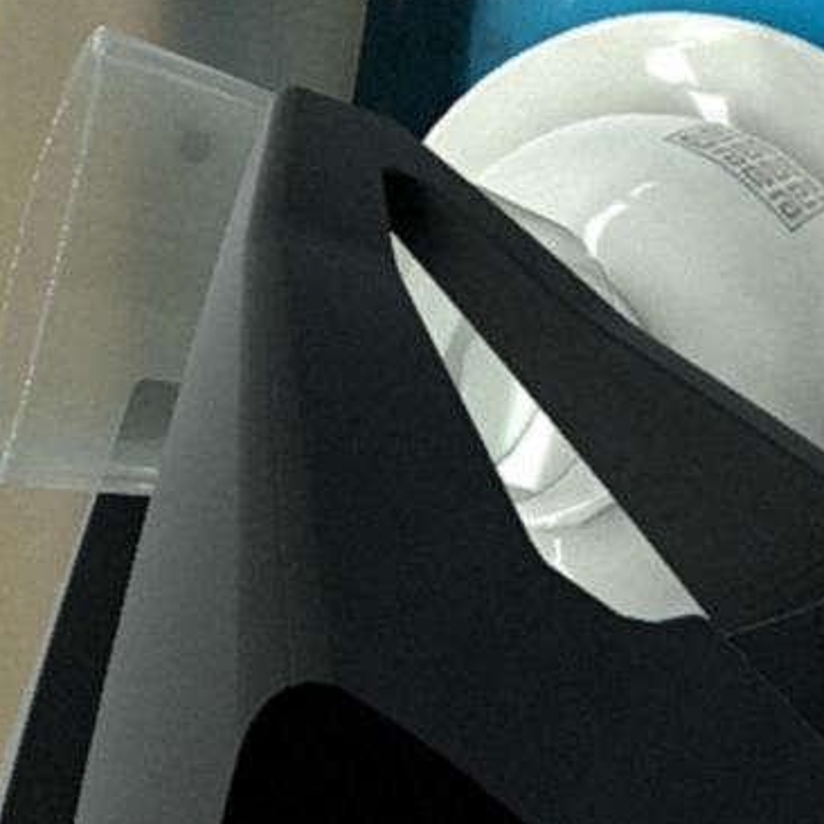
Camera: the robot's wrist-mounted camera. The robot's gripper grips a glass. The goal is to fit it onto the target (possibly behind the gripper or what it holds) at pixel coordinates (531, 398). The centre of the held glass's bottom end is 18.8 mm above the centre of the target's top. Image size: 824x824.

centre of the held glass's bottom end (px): [517, 364]
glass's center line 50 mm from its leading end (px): [177, 283]
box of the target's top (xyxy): [422, 262, 657, 531]
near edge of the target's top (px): [658, 378]
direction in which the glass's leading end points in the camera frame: [0.86, 0.21, 0.47]
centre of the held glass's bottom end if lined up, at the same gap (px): [468, 411]
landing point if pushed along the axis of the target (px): [576, 356]
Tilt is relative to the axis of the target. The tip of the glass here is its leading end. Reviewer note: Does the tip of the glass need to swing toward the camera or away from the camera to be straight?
The tip needs to swing 15° away from the camera.
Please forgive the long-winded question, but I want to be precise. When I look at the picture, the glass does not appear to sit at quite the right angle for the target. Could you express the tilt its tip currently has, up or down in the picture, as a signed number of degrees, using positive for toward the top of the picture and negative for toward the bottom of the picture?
-16°
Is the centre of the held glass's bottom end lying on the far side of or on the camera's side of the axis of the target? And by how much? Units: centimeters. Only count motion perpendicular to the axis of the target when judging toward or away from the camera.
camera's side, 0.96 cm
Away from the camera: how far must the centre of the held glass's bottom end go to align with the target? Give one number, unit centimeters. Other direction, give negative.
+0.96
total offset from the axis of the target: 1.11 cm
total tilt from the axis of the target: 22°
